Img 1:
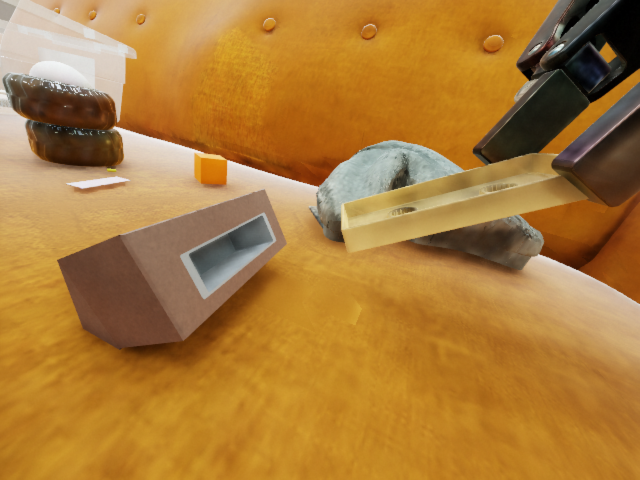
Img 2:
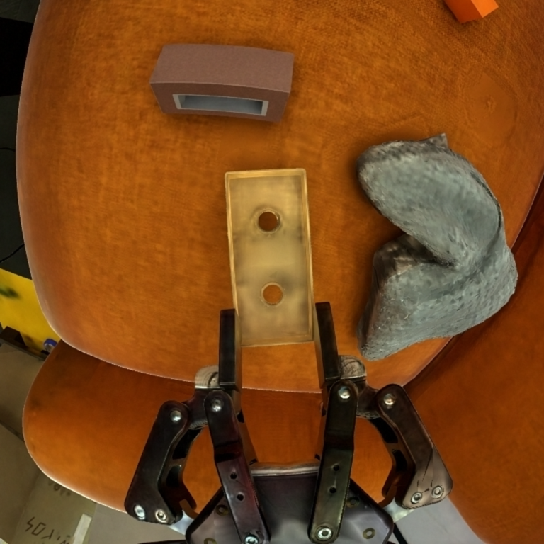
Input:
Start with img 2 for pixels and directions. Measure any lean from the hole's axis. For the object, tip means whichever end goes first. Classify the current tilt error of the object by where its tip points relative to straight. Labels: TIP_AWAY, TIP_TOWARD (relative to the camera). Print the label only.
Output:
TIP_TOWARD
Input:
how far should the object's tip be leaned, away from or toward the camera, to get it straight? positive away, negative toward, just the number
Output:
+3°
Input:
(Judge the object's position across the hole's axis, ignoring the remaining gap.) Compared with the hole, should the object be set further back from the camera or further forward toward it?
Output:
Further forward
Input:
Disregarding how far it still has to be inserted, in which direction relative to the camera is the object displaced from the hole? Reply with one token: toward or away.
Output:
away
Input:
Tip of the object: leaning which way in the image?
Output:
Left
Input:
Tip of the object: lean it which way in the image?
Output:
Right
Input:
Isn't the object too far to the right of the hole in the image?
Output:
Yes
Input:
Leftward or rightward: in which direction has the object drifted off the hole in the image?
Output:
Rightward
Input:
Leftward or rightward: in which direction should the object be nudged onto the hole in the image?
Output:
Leftward
